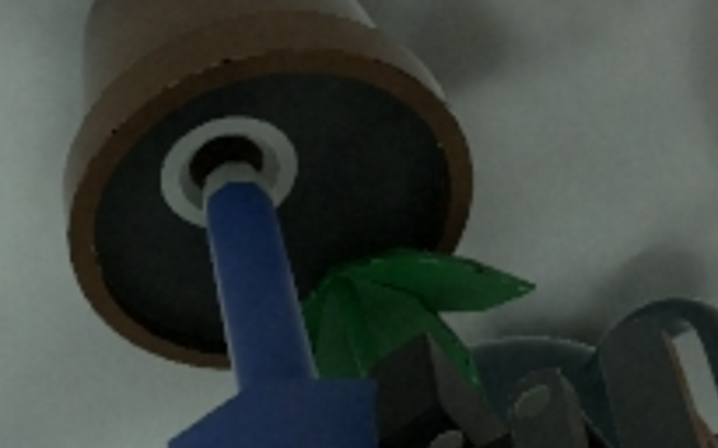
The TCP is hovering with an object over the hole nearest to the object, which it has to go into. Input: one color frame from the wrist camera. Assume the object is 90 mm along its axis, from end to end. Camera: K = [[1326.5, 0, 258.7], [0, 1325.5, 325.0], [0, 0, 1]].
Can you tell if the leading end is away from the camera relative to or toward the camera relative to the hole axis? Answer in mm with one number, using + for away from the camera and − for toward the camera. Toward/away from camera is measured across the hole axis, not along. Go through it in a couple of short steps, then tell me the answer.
Leading end at x=233, y=185, hole at x=229, y=174
Gap along the axis ≈ 3.1 mm
Pushed straight in, it lands at x=229, y=173
Its miss has a component of 0.9 px toward the camera
Scale that way ≈ 4.91 px/mm
Offset = 0.9 / 4.91 = 0.2 mm
Final answer: -0.2
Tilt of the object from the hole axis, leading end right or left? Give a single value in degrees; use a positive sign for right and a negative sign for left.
2
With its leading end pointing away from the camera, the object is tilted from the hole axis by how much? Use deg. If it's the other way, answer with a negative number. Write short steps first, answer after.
Leading end at x=233, y=185
50 mm back along its center line: x=278, y=393
If it were straight, that would be at x=302, y=418
The difference has a component of 29.0 px toward the camera
At about 5.03 px/mm, that's 29.0 / 5.03 = 5.8 mm
Its rear end leans asin(5.8 / 50) = 7° that way, so its leading end points away from the camera
Final answer: 7
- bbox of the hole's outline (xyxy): [183, 136, 275, 211]
